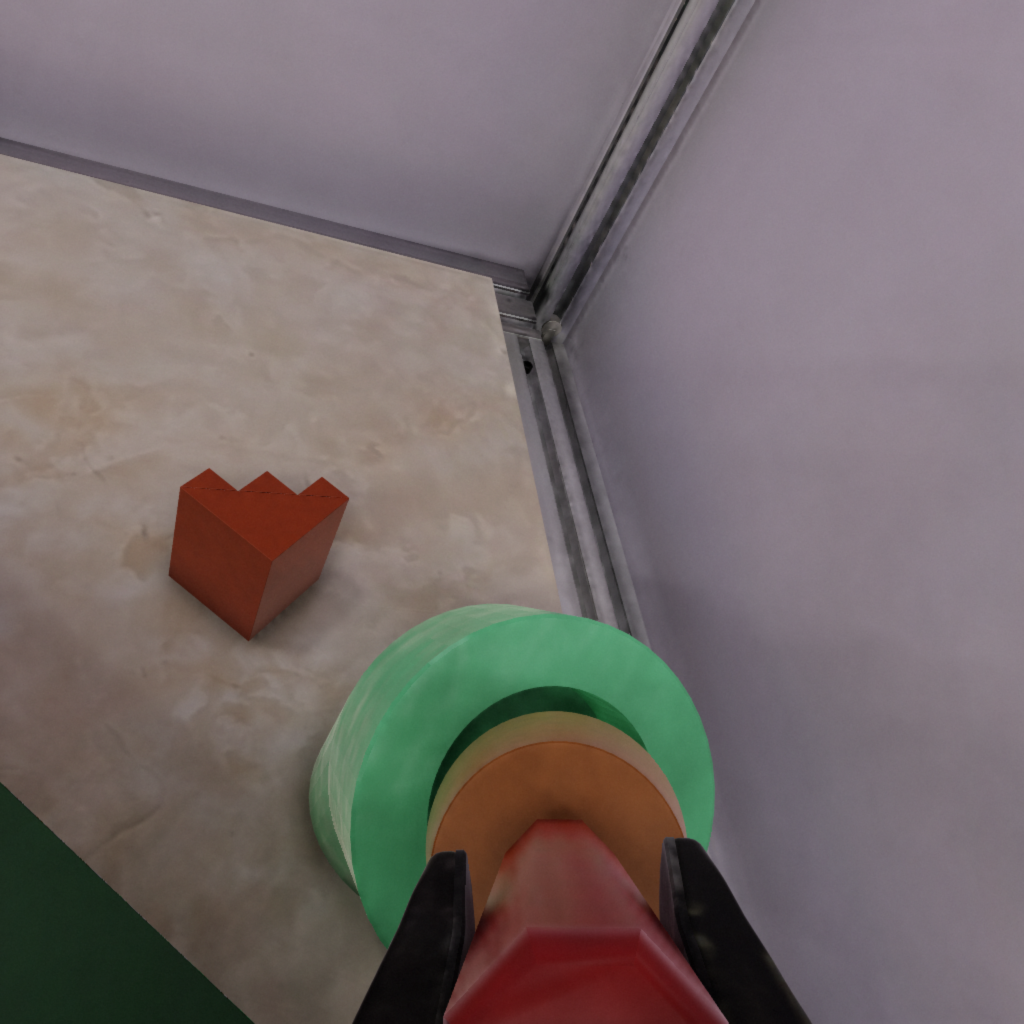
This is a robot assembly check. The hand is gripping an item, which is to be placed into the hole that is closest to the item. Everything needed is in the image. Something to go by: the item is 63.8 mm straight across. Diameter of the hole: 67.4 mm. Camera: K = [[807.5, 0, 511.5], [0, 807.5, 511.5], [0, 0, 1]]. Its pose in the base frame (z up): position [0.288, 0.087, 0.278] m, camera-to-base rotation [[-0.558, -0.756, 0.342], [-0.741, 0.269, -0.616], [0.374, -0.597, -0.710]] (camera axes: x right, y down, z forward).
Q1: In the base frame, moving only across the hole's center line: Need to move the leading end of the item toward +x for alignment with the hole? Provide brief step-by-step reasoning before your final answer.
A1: Move to the right ≈ 6.8 mm, along [-0.43, -0.90, 0.11]
Move toward the bottom of the picture ≈ -1.0 mm, along [-0.77, 0.30, -0.56]
x: 6.8 × -0.43 + -1.0 × -0.77 = -2.2 mm
So: No
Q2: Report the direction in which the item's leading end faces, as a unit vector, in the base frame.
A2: [0.09, -0.54, -0.84]
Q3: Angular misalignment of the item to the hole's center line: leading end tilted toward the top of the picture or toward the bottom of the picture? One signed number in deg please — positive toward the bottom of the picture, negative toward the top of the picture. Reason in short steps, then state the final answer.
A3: Leading end at (555, 845)
50 mm back along its center line: (559, 876)
If it were straight, that would be at (657, 937)
The difference has a component of 64.5 px toward the top of the picture
At about 5.52 px/mm, that's 64.5 / 5.52 = 11.7 mm
Its back end leans asin(11.7 / 50) = 14° that way, so its leading end points toward the bottom of the picture
So: 14
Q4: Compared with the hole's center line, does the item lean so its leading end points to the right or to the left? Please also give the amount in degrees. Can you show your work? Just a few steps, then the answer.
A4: Leading end at (555, 845)
50 mm back along its center line: (559, 876)
If it were straight, that would be at (657, 937)
The difference has a component of 87.7 px to the left
At about 4.94 px/mm, that's 87.7 / 4.94 = 17.8 mm
Its back end leans asin(17.8 / 50) = 21° that way, so its leading end points to the right
So: 21° right
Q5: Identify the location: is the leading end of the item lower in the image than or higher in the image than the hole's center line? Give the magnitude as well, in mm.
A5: 1.0 mm lower
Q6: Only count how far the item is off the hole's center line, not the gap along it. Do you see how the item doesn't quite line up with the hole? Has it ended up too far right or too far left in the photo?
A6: It's ended up too far left.
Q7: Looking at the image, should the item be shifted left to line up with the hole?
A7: No
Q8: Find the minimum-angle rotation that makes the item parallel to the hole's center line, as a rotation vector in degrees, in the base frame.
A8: [10, -19, 13]
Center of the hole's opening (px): (547, 810)
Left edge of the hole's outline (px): (427, 824)
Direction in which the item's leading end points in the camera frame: [0.04, 0.28, 0.96]
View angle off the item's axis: 6°
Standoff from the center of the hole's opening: 22.6 mm
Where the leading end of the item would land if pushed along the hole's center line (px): (524, 817)
